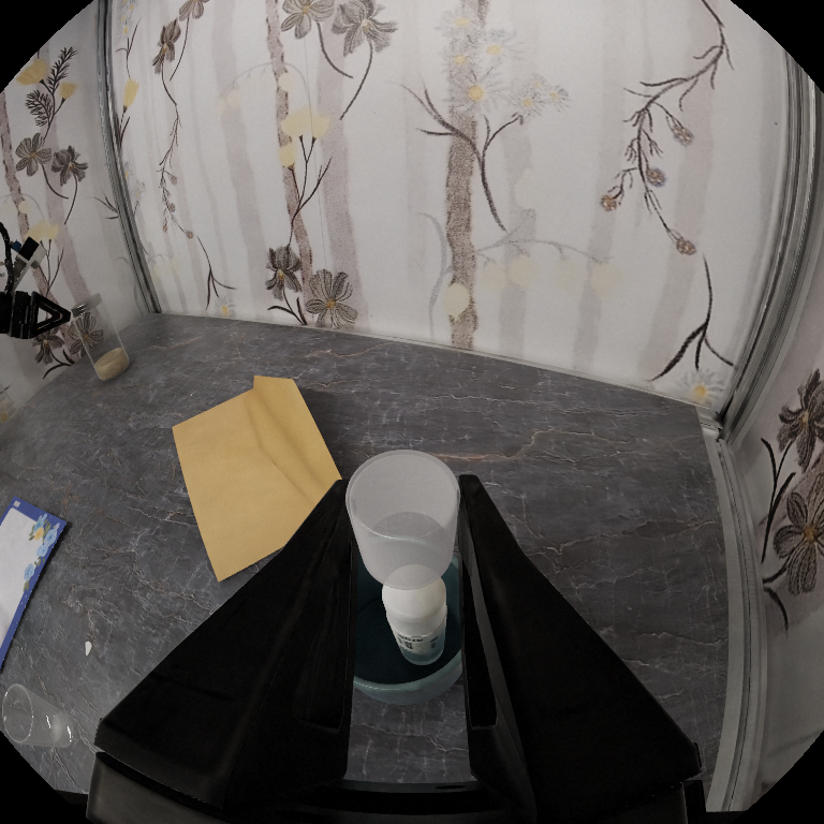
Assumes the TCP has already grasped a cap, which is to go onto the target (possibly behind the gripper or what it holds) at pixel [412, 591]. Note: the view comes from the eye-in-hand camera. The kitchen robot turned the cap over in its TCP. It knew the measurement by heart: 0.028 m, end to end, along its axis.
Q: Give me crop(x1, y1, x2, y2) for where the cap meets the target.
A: crop(300, 500, 500, 700)
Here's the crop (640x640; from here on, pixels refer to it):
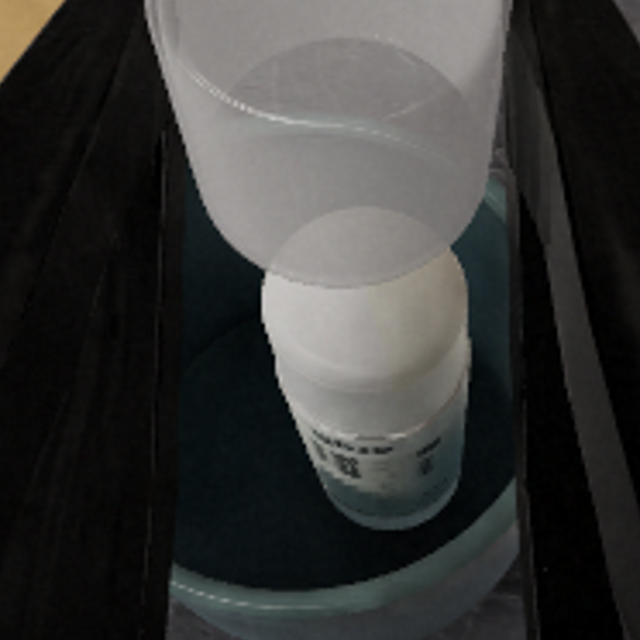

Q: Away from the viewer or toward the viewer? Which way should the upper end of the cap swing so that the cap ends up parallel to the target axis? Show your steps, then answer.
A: If it were straight, the cap would be seen about 29° from end-on
It's seen about 27° from end-on
Its upper end leans 29 - 27 = 2° toward the viewer, so its lower end points away from the viewer
=> away
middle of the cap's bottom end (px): [342, 153]
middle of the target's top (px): [359, 294]
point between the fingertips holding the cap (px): [338, 3]
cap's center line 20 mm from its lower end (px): [332, 30]
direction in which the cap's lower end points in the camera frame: [0.03, 0.75, 0.66]
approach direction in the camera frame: [0.06, 0.78, 0.63]
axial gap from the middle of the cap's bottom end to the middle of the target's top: 31.9 mm
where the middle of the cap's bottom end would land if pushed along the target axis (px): [361, 290]
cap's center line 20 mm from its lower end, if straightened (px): [324, 21]
